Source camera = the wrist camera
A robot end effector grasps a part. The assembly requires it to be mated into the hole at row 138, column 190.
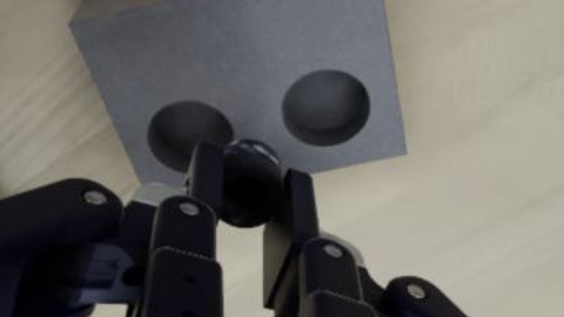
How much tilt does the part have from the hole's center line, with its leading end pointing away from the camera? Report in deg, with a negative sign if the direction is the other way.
9.4

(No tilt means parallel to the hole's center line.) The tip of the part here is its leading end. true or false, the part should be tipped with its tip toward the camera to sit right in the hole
true
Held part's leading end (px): (246, 171)
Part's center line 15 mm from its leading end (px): (245, 195)
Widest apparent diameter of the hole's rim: 87 px
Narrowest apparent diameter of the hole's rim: 72 px
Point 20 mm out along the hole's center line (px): (184, 177)
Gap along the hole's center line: 13 mm
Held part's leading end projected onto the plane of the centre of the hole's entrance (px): (248, 146)
